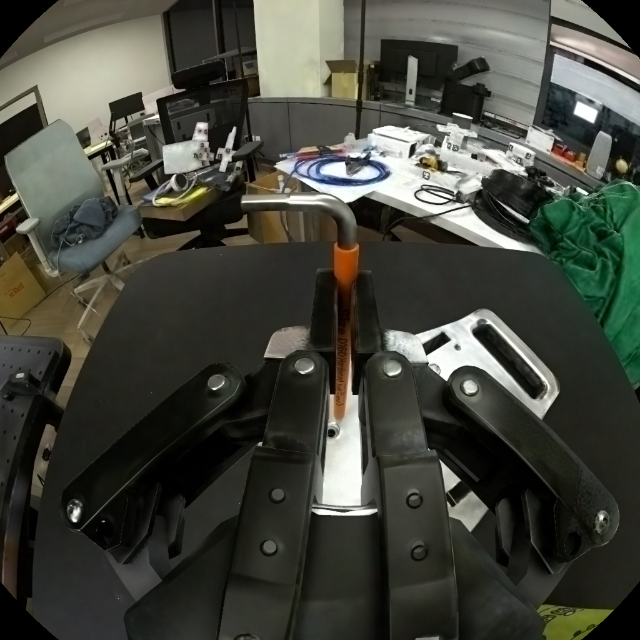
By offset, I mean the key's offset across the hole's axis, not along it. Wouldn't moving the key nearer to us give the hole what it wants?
Yes

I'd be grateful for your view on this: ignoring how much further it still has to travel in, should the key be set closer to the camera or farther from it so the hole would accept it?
closer

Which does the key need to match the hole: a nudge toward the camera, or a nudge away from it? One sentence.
It needs a nudge toward the camera.

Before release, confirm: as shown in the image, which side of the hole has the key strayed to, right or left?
Right

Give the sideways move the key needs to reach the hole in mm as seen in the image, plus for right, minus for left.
-5 mm
